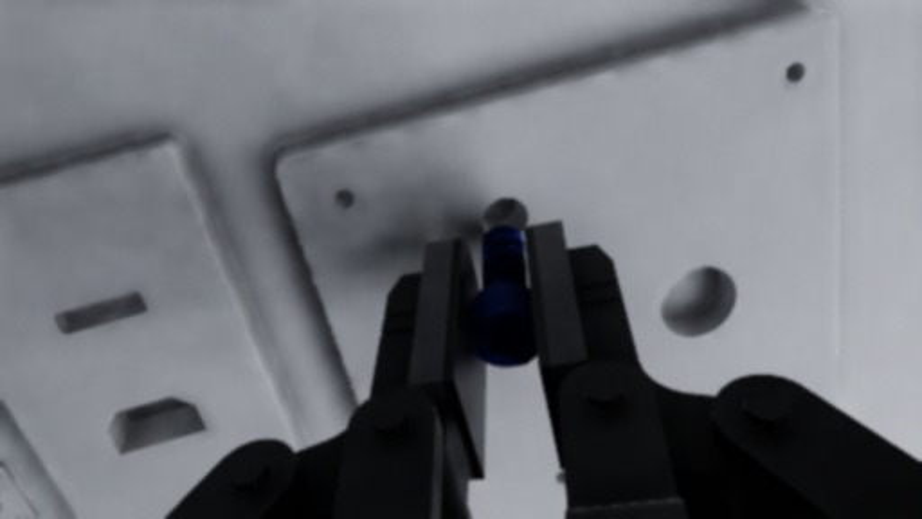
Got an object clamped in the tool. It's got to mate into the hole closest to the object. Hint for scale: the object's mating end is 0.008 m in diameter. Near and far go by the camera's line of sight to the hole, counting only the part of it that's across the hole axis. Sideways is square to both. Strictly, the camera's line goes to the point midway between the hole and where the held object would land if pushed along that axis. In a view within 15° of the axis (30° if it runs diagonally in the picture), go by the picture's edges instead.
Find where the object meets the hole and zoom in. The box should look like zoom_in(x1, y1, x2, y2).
zoom_in(460, 130, 670, 340)
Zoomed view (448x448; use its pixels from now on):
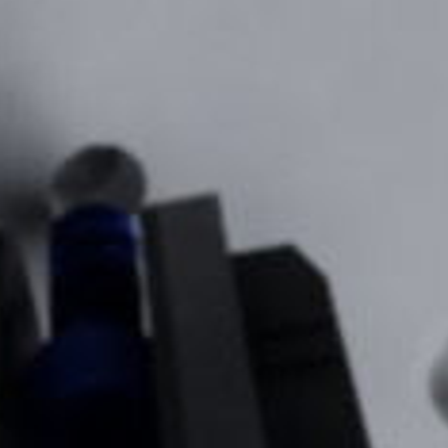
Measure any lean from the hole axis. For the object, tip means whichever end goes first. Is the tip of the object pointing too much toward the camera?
Yes
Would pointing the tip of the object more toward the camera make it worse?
Yes
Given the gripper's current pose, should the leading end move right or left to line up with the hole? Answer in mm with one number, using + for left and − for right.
-2.6
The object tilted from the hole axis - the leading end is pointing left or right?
Right
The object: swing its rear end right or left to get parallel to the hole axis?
Right
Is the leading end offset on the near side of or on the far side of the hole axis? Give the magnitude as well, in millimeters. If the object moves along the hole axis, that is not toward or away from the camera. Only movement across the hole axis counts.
1.9 mm to the far side
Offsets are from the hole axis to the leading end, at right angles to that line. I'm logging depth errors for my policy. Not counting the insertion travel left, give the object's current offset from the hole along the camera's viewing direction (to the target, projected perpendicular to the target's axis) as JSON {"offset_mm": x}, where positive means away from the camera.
{"offset_mm": 1.9}
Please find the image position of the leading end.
(93, 238)
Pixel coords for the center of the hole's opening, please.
(98, 191)
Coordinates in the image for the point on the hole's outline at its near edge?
(77, 152)
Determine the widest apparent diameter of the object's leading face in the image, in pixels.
89
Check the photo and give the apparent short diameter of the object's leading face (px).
72
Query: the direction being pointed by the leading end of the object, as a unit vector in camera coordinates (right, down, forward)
[0.02, -0.60, 0.80]
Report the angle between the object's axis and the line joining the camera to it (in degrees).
35
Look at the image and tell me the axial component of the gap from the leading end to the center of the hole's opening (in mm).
4.2
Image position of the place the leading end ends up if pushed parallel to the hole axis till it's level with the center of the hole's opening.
(83, 220)
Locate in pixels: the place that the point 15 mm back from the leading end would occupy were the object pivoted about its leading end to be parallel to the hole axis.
(132, 311)
